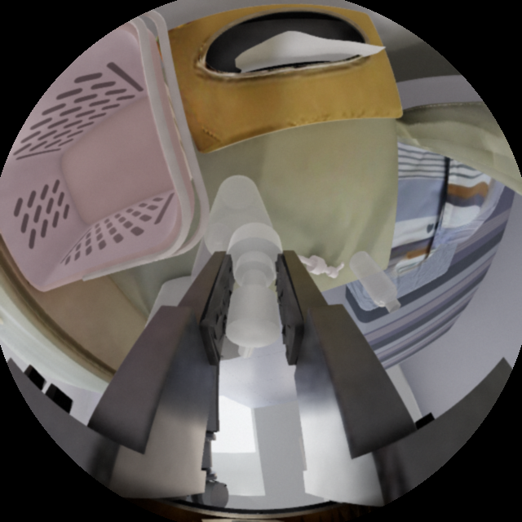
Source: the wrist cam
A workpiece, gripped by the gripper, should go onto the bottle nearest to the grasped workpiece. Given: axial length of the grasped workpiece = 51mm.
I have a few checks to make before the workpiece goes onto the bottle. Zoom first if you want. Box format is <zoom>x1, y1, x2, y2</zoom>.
<zoom>160, 150, 360, 350</zoom>
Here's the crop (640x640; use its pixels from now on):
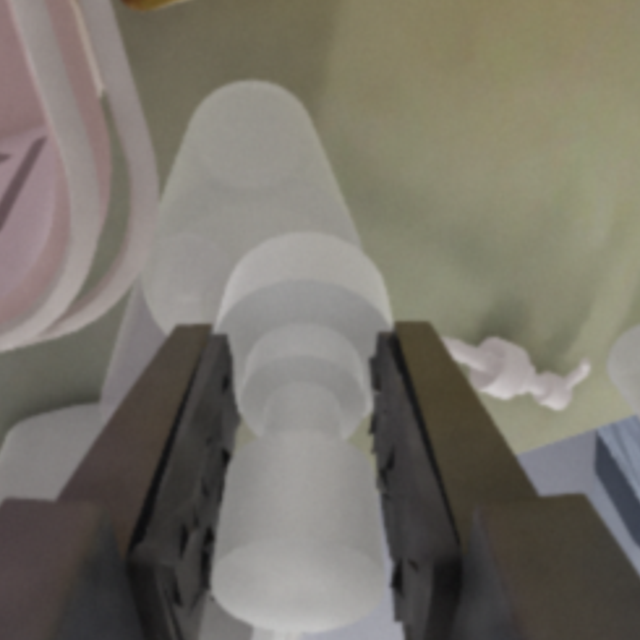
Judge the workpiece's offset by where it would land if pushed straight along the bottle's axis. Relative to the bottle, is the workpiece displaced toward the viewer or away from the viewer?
Toward the viewer
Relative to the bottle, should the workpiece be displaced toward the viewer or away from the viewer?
Away from the viewer
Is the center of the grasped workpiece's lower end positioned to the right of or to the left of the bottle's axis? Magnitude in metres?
right, 0.0087 m
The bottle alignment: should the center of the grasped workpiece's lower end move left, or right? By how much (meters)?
left, 0.0087 m
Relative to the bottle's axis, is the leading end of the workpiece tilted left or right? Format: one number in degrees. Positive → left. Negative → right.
-7
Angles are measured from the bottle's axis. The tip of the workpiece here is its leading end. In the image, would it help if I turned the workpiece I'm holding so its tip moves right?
No
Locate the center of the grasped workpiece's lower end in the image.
(306, 305)
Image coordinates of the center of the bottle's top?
(254, 310)
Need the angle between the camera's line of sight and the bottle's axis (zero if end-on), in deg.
31°
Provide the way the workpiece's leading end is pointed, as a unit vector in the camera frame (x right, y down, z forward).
[0.00, -0.59, 0.81]
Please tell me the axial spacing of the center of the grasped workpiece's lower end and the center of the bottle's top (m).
0.0162 m
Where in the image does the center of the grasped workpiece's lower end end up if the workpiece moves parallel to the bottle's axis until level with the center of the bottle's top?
(298, 258)
